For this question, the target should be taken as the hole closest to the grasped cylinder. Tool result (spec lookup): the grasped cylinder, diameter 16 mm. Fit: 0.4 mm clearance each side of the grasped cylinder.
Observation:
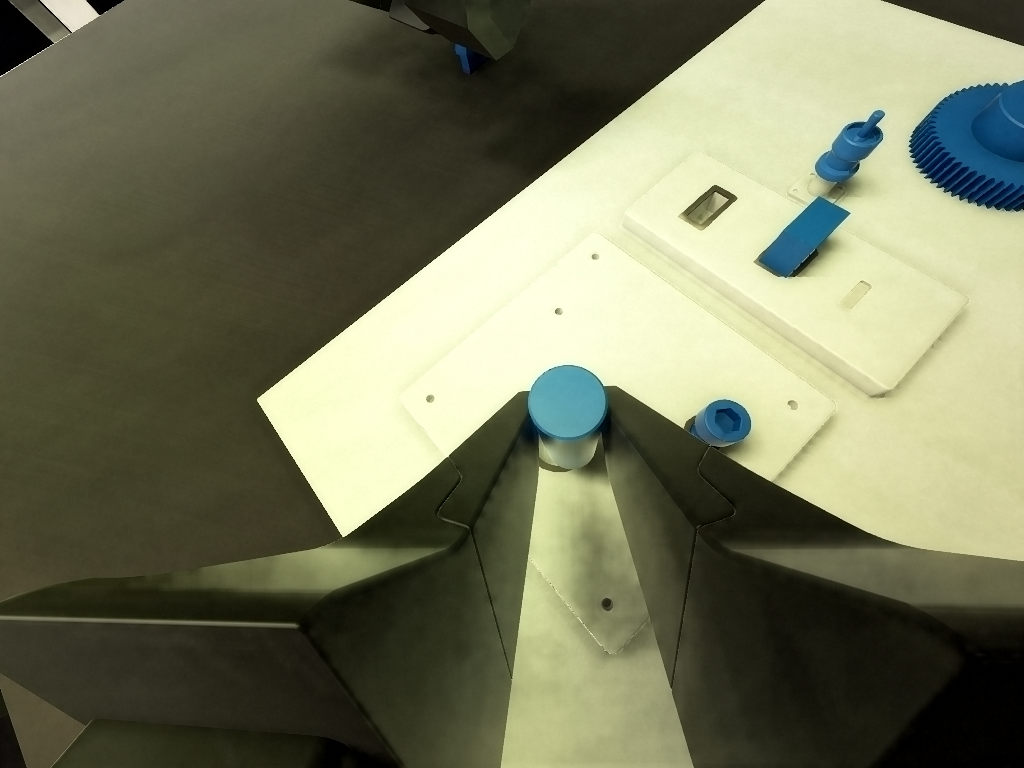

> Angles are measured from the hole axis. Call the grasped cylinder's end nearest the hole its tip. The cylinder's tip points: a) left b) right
b
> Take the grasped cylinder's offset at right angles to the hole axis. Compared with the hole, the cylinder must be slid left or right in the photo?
Left
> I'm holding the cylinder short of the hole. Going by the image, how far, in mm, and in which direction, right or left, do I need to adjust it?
4.1 mm, left
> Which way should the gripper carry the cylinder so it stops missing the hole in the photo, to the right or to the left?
It should carry it to the left.
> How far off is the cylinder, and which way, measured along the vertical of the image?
2.7 mm toward the bottom
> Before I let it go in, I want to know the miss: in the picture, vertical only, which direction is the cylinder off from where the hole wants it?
Down
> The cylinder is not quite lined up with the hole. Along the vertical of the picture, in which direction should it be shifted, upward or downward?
Upward
